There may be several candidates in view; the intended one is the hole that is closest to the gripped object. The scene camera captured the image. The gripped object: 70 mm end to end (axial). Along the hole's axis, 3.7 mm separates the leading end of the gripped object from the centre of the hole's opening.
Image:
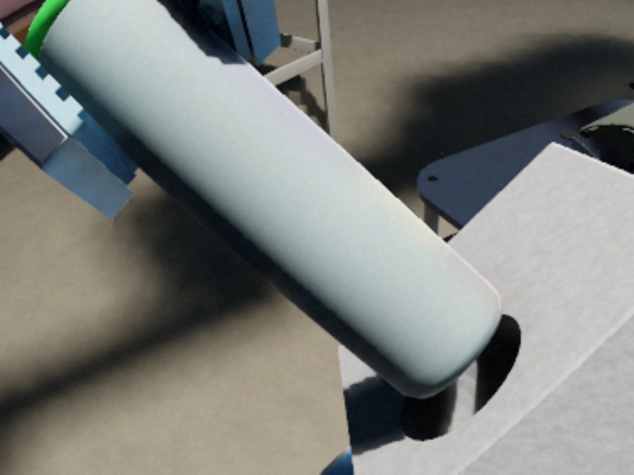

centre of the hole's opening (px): [458, 375]
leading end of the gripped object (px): [457, 349]
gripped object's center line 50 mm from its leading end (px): [179, 99]
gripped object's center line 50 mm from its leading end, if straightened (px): [180, 84]
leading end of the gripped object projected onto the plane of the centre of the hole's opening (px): [474, 365]
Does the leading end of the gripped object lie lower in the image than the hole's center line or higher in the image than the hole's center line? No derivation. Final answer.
higher
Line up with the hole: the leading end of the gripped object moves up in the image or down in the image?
down
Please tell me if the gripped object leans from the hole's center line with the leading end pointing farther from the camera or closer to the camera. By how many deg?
closer, 8°
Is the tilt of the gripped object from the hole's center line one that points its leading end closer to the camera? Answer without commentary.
yes
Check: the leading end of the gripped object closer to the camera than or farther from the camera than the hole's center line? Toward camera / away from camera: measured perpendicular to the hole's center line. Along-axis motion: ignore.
closer
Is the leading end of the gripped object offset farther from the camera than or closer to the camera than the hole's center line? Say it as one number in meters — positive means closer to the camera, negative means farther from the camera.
0.001
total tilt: 8°
